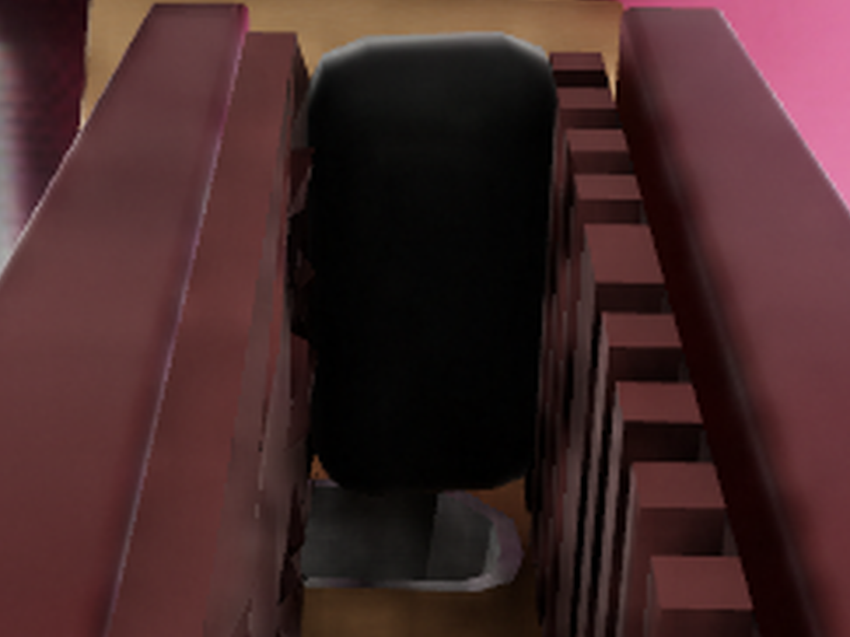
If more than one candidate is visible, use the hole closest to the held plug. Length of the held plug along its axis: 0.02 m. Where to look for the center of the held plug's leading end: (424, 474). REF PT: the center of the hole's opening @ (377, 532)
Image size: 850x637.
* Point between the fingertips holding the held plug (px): (428, 266)
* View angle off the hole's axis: 54°
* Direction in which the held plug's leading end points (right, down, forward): [0.00, 0.85, 0.52]
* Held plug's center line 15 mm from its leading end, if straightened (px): (472, 160)
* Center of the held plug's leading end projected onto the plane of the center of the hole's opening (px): (415, 533)
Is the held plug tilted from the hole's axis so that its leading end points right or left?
Right
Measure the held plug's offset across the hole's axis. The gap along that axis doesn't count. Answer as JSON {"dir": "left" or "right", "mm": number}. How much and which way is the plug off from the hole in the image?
{"dir": "right", "mm": 2}
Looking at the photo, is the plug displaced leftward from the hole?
No
